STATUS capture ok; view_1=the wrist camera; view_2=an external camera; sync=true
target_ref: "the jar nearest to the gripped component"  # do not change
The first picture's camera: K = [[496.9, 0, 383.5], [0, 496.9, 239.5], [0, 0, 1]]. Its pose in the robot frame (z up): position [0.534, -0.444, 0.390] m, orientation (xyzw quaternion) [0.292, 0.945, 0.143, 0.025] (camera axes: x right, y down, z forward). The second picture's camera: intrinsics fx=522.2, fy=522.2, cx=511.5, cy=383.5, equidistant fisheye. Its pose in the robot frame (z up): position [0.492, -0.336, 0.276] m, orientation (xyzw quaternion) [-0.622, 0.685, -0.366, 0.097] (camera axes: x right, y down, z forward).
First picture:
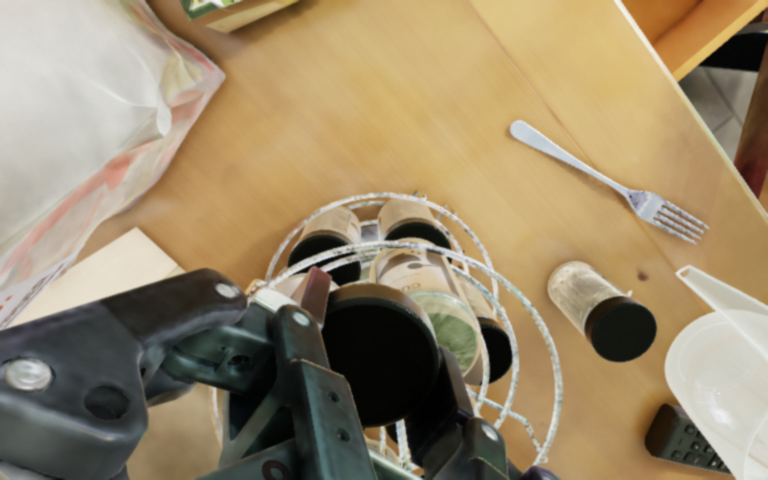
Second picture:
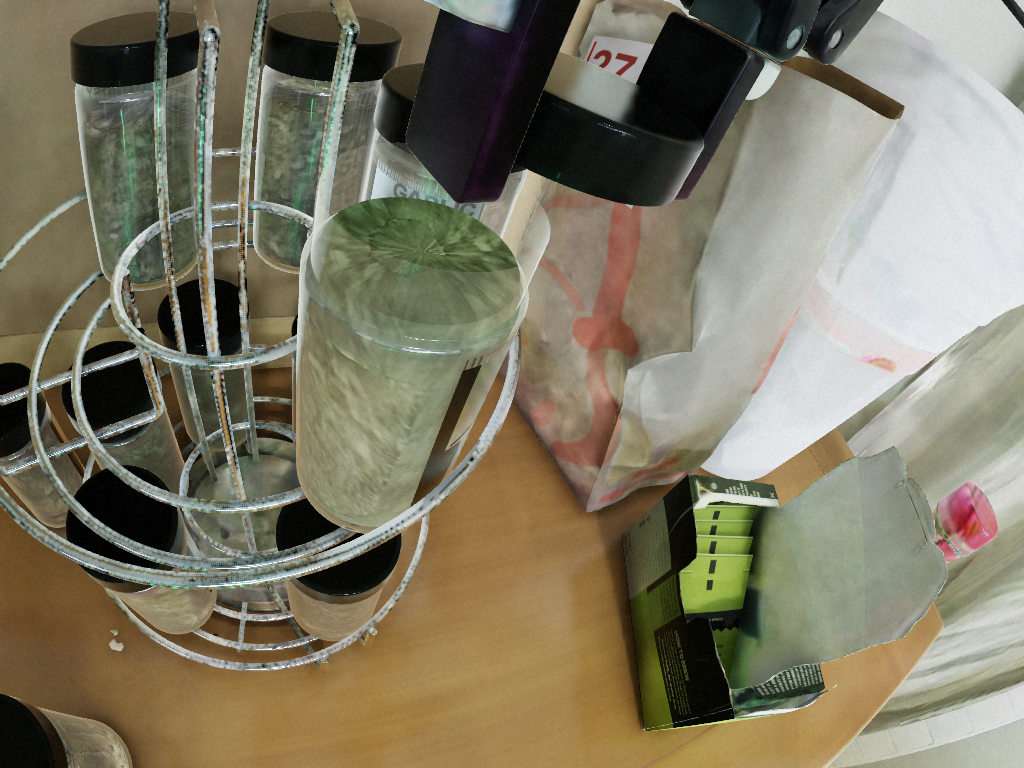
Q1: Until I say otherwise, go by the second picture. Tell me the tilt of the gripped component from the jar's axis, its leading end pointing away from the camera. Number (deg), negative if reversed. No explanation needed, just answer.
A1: -1
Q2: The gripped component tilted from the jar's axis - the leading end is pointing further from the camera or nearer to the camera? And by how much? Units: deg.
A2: Nearer, 1°
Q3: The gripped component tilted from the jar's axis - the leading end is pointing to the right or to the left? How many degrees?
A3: 0°
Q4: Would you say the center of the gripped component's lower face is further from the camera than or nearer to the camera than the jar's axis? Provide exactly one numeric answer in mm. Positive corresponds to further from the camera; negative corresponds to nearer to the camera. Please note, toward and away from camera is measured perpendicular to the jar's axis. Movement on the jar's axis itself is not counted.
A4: +19
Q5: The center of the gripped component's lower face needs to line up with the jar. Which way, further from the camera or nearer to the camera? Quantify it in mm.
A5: Nearer, 19 mm
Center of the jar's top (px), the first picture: (427, 347)
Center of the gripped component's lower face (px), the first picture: (366, 346)
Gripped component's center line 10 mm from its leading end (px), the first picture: (366, 362)
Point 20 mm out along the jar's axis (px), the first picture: (434, 376)
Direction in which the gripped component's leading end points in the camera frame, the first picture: [-0.02, -0.29, 0.96]
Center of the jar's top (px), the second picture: (422, 251)
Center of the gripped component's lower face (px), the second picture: (568, 140)
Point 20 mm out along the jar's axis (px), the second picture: (451, 153)
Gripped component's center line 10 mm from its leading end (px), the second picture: (589, 94)
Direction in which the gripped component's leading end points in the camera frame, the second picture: [-0.33, 0.63, 0.70]
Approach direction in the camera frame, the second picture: [-0.32, 0.62, 0.71]
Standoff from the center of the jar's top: 22 mm
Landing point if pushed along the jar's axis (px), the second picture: (528, 231)
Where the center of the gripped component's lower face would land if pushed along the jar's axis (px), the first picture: (366, 317)
